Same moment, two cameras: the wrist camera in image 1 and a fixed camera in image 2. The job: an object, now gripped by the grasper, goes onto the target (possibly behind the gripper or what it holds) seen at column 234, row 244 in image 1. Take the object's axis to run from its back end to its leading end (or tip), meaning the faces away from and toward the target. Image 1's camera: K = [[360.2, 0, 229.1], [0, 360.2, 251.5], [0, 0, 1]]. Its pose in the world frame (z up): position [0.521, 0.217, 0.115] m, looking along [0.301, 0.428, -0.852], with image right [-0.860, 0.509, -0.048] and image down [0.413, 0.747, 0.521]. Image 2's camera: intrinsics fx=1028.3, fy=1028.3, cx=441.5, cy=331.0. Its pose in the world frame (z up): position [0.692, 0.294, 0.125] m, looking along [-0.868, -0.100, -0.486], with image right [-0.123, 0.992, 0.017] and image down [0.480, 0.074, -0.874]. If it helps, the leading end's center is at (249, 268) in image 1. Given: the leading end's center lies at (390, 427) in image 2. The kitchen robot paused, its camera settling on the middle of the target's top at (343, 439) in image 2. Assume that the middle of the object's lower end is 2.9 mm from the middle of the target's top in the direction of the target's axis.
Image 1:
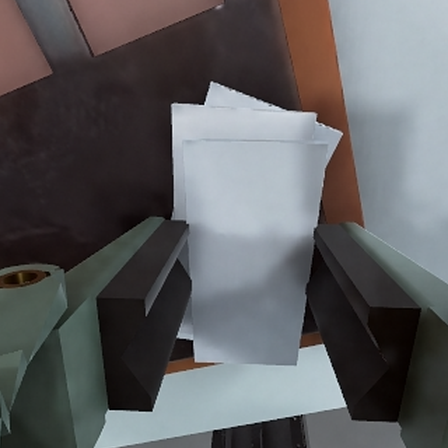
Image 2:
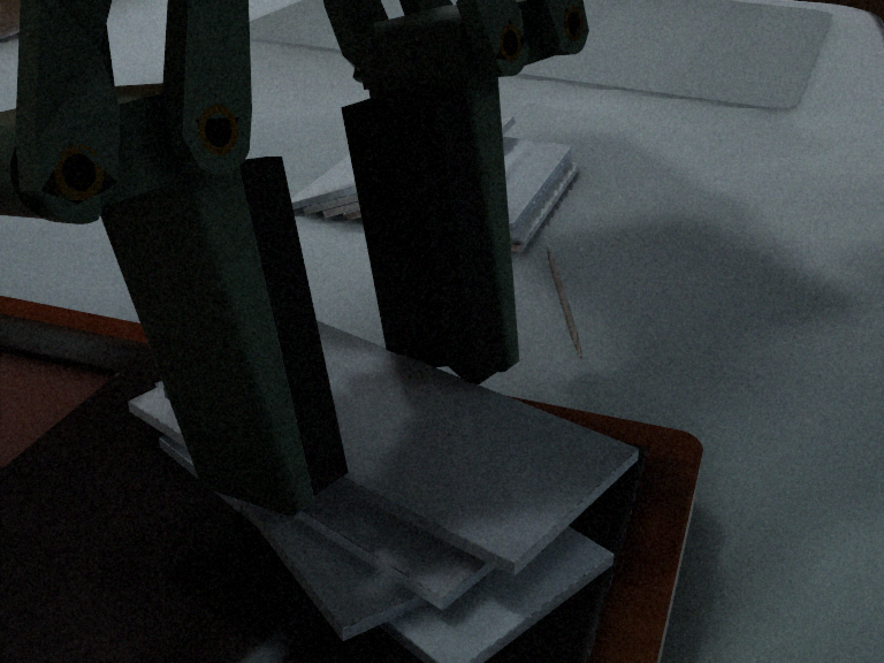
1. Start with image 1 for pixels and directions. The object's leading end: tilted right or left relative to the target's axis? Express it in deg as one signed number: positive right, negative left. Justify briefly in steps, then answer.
Leading end at (249, 268)
10 mm back along its center line: (249, 288)
If it were straight, that would be at (249, 289)
The difference has a component of 0.1 px right
At about 3.68 px/mm, that's 0.1 / 3.68 = 0.0 mm
Its back end leans asin(0.0 / 10) = 0° that way
Answer: 0
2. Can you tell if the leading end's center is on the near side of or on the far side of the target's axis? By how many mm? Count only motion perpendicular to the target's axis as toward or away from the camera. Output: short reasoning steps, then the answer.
Image 1: leading end at (249, 268), target at (234, 244)
Image 2: leading end at (390, 427), target at (343, 439)
Let g be the gap along the axis, d the offset away from image 1's camera, and s the offset to the right in image 1
s ≈ 4.7 mm
In image 1 it looks 6.9 mm out along the axis: 0.5 g + 0.86 d - 0.04 s = 6.9
In image 2 it looks 1.7 mm out along the axis: 0.82 g - 0.4 d + 0.41 s = 1.7
Solving: g = 2.9 mm, d = 6.5 mm
Answer: 6.5 mm to the far side
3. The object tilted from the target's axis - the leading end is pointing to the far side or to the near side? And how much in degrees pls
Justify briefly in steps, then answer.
Leading end at (249, 268)
10 mm back along its center line: (249, 288)
If it were straight, that would be at (249, 289)
The difference has a component of 0.6 px to the near side
At about 2.94 px/mm, that's 0.6 / 2.94 = 0.2 mm
Its back end leans asin(0.2 / 10) = 1° that way, so its leading end points to the far side
Answer: 1° to the far side
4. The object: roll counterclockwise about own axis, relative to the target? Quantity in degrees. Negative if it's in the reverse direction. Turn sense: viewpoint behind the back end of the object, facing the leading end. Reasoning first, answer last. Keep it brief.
Across its leading end, its midline runs from (190, 267) to (308, 270)
Matched to the target, that would run from (190, 264) to (308, 273)
So it's rolled about 3° counterclockwise
Answer: 3
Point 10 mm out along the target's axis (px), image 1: (232, 263)
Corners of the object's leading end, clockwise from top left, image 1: (183, 138), (327, 140), (296, 361), (195, 357)
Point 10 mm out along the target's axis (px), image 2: (342, 390)
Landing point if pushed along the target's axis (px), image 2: (390, 441)
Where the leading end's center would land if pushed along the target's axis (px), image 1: (249, 263)
